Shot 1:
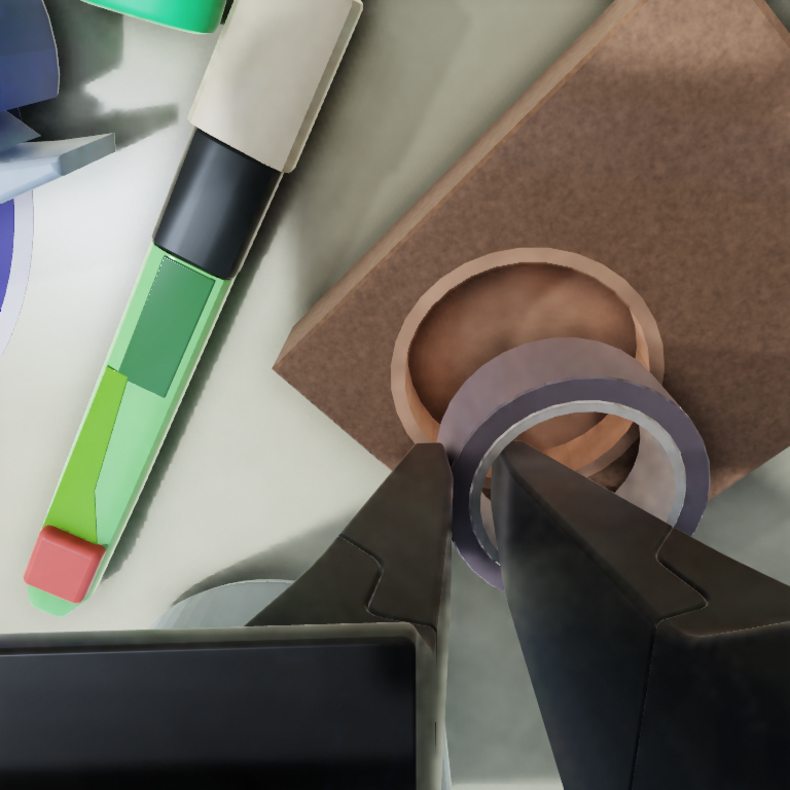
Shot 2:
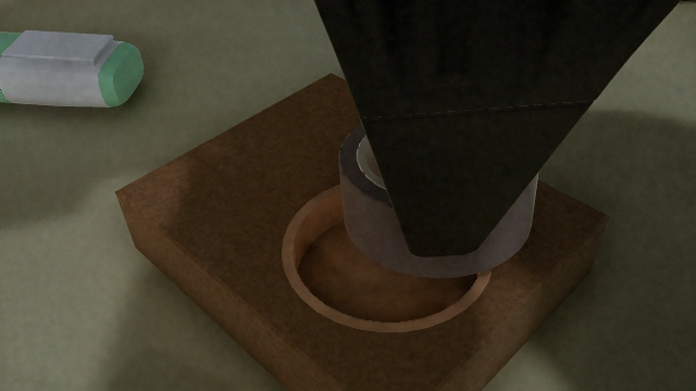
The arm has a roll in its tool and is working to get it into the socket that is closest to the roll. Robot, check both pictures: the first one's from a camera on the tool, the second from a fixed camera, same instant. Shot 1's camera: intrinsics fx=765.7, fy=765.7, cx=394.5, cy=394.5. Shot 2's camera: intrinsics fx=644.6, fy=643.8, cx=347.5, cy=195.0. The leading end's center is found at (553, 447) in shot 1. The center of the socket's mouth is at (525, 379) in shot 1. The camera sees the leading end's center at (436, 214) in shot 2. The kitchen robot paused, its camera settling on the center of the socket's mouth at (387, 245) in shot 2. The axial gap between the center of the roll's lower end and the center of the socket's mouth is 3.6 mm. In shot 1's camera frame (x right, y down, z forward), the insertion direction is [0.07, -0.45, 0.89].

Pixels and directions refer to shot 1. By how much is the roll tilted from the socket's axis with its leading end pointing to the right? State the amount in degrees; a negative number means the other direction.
-6

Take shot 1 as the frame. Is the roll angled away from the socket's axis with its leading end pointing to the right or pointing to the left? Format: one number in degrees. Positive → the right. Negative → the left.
-6

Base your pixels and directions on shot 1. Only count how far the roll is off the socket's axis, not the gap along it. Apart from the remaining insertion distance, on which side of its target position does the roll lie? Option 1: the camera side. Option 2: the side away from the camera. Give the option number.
2

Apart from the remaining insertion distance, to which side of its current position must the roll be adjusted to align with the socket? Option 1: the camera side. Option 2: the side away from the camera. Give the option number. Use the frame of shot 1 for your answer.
1

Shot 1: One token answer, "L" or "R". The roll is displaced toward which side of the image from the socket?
R
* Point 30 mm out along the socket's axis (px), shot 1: (546, 488)
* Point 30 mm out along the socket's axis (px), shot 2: (389, 120)
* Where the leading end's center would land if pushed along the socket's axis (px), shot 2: (435, 227)
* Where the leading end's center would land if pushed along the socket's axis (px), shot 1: (551, 436)

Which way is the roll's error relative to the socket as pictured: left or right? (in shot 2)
Right

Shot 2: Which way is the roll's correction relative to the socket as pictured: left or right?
Left
